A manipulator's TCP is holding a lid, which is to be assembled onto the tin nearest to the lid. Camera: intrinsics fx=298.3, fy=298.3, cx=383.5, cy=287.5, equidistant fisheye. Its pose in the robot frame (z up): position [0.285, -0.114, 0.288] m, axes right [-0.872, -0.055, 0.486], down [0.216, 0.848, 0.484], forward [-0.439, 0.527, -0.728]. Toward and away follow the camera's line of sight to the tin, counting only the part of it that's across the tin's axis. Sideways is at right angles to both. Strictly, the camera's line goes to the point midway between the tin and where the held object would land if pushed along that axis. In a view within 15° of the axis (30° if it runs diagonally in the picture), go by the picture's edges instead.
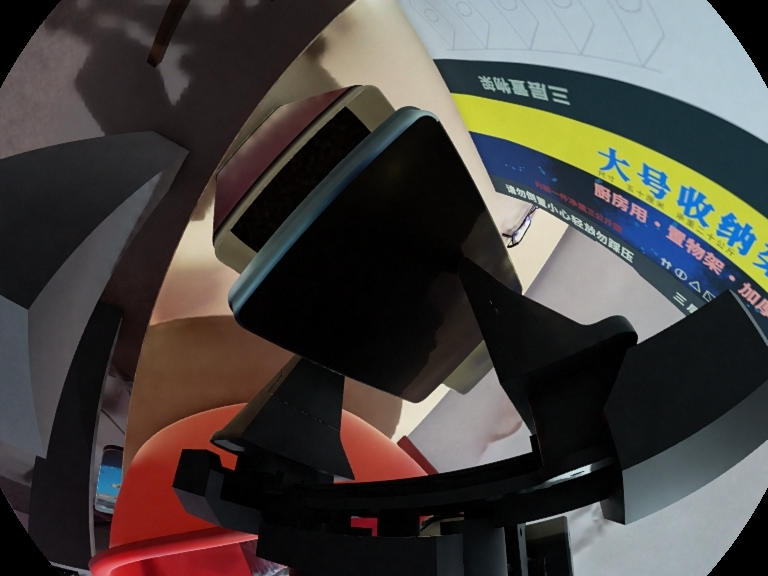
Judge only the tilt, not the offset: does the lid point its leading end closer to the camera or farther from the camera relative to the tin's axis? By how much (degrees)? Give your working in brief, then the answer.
If it were straight, the lid would be seen about 48° from end-on
It's seen about 47° from end-on
Its tail end leans 48 - 47 = 1° closer to the camera, so its leading end points farther from the camera
=> farther, 1°
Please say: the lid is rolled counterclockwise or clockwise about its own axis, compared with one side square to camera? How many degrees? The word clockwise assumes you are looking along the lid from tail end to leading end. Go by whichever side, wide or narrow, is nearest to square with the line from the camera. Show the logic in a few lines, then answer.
Across its leading end, its midline runs from (339, 365) to (481, 214)
Square to the camera, that would run from (341, 366) to (480, 213)
So it's rolled about 1° clockwise
=> clockwise, 1°
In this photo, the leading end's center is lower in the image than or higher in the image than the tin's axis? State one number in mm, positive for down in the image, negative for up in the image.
+4.9
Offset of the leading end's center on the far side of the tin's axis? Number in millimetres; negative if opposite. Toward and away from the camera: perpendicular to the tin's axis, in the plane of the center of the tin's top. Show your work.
Leading end at (411, 290), tin at (382, 251)
Gap along the axis ≈ 19.7 mm
Pushed straight on, it lands at (389, 270)
Its miss has a component of 17.7 px farther from the camera
Scale that way ≈ 1.62 px/mm
Offset = 17.7 / 1.62 = 10.9 mm
=> +10.9
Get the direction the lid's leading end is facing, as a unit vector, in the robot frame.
[-0.02, 0.00, -1.00]
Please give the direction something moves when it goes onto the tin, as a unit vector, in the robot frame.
[0.00, 0.00, -1.00]
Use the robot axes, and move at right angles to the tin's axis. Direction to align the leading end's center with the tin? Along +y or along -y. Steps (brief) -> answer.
Move down in the image ≈ -4.9 mm, along [0.70, 0.72, 0.00]
Move farther from the camera ≈ -10.9 mm, along [-0.72, 0.70, 0.00]
y: -4.9 × 0.72 + -10.9 × 0.7 = -11.2 mm
=> -y
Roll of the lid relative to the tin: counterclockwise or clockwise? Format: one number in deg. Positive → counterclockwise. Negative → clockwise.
0
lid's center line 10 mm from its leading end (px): (424, 302)
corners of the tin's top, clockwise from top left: (372, 77), (486, 253), (388, 361), (206, 254)
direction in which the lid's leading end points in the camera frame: [-0.47, -0.49, 0.74]
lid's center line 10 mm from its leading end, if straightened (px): (424, 302)
